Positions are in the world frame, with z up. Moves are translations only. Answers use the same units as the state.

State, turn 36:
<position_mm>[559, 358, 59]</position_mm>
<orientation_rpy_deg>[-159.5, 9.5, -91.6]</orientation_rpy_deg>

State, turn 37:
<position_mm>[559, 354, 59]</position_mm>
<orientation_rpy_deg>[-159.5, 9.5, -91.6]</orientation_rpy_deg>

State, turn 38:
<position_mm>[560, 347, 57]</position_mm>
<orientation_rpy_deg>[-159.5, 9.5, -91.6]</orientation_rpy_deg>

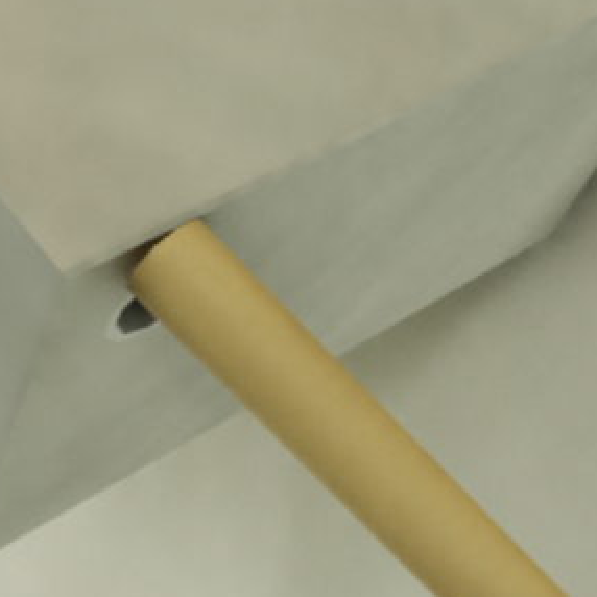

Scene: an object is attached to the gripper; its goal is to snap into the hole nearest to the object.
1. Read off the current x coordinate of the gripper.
560
